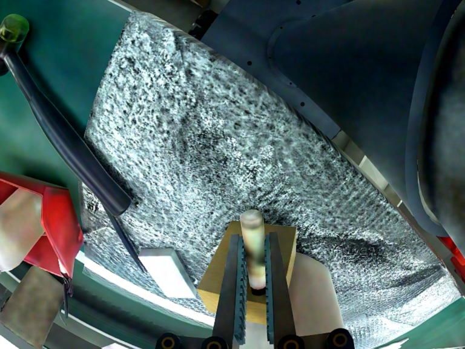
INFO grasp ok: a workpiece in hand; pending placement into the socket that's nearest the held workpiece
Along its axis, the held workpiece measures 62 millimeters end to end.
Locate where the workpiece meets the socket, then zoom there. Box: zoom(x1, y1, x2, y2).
zoom(210, 220, 310, 320)
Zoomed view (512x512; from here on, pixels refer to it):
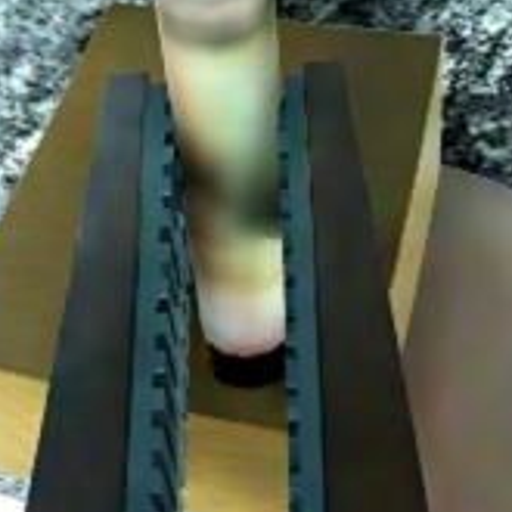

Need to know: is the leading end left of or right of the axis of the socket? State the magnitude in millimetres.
left, 0.1 mm

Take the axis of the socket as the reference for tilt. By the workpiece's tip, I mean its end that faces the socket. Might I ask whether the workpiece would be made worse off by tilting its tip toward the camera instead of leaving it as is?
Yes

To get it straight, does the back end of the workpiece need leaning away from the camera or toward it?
Toward the camera

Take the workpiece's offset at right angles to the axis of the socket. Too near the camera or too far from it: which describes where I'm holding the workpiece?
Too far from it.

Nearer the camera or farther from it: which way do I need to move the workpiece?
Nearer the camera.
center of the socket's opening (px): [251, 343]
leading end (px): [248, 324]
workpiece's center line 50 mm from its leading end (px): [221, 57]
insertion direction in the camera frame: [0.15, 0.85, 0.50]
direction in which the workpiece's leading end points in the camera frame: [0.13, 0.89, 0.44]

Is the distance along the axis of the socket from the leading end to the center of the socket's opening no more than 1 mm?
yes
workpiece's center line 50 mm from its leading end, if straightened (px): [212, 79]
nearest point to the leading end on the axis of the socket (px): [250, 341]
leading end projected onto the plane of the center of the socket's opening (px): [248, 326]
